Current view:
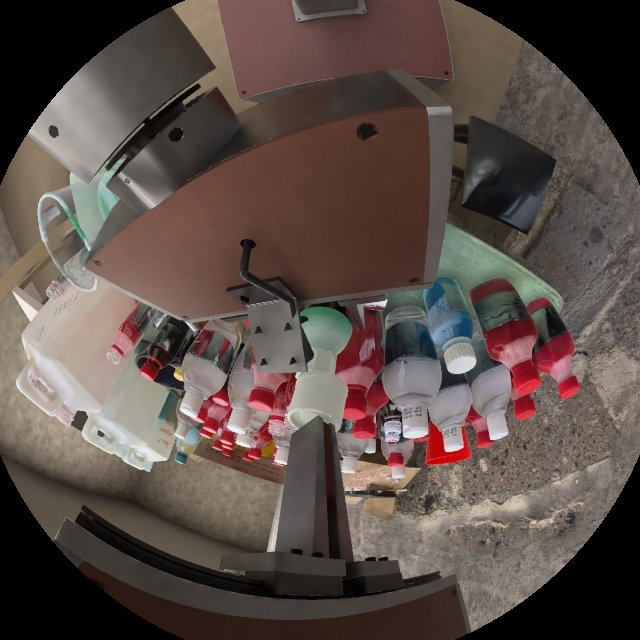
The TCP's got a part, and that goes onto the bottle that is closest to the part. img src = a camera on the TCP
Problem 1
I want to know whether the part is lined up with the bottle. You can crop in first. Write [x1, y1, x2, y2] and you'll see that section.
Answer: [270, 320, 400, 450]
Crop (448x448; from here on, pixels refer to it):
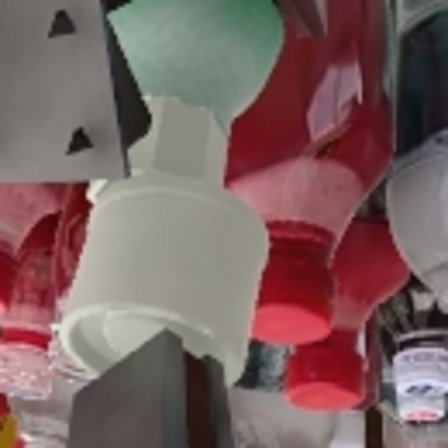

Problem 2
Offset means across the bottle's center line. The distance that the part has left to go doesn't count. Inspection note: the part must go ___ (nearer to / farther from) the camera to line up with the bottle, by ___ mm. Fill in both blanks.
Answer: Farther from, 11.9 mm

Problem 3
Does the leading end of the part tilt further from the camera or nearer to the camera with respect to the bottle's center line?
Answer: further

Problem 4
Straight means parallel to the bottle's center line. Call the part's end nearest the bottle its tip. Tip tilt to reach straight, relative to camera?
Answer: 8.1° toward the camera.

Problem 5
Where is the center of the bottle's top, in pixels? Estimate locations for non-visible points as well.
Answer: (152, 204)

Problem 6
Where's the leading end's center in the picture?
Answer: (180, 228)

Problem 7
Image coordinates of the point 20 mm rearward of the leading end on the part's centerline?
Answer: (157, 324)

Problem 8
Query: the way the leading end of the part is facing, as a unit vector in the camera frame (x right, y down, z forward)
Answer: [0.19, -0.59, 0.79]

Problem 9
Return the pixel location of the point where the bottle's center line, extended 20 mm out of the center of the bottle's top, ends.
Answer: (136, 297)

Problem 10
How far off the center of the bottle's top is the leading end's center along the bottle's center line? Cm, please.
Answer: 1.07 cm

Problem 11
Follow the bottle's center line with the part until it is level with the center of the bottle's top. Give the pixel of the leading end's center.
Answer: (188, 177)
